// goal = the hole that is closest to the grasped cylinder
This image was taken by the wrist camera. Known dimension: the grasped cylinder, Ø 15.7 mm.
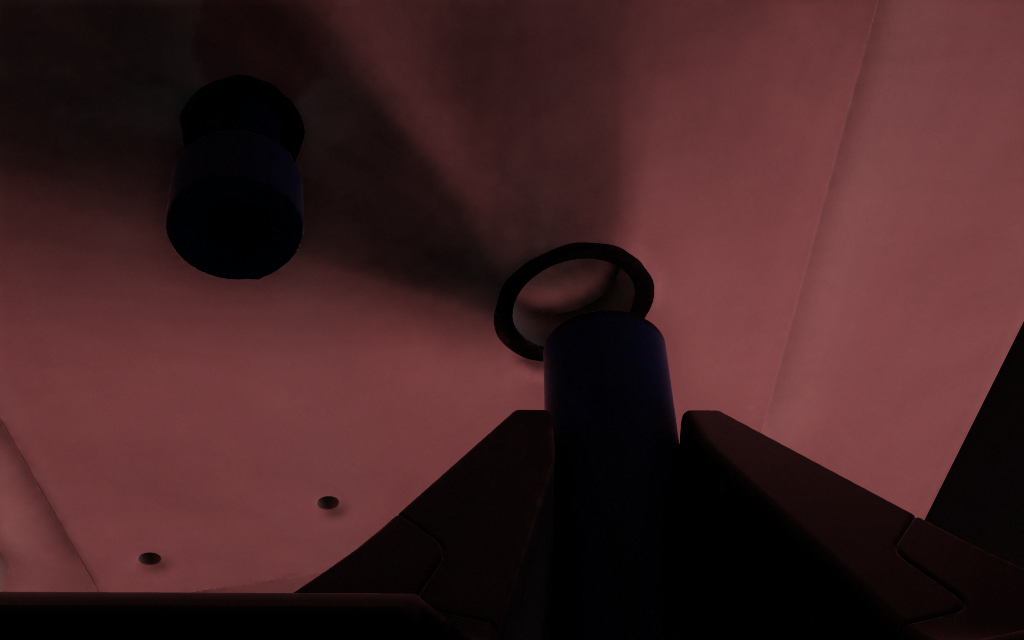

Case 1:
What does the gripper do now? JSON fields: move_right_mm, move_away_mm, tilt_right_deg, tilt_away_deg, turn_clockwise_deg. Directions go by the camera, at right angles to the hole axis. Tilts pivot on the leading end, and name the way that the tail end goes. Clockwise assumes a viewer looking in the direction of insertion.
{"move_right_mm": -1.9, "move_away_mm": -0.4, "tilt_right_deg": 11, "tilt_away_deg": 0, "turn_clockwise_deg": 0}

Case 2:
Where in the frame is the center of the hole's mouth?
(574, 307)

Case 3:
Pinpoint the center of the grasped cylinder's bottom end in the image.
(604, 349)

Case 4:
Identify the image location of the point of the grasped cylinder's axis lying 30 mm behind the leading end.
(620, 557)

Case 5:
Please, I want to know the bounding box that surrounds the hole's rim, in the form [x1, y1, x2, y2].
[512, 258, 636, 351]

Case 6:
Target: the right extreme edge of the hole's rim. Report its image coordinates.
(635, 287)

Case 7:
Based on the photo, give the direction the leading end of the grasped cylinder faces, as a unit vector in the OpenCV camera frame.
[0.01, -0.73, 0.69]

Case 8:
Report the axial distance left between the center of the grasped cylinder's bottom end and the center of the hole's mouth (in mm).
8.7 mm

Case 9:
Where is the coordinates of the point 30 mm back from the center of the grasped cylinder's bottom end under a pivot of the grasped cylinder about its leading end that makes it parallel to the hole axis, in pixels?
(671, 546)

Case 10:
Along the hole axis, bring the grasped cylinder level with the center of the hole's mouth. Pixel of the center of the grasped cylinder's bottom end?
(588, 304)
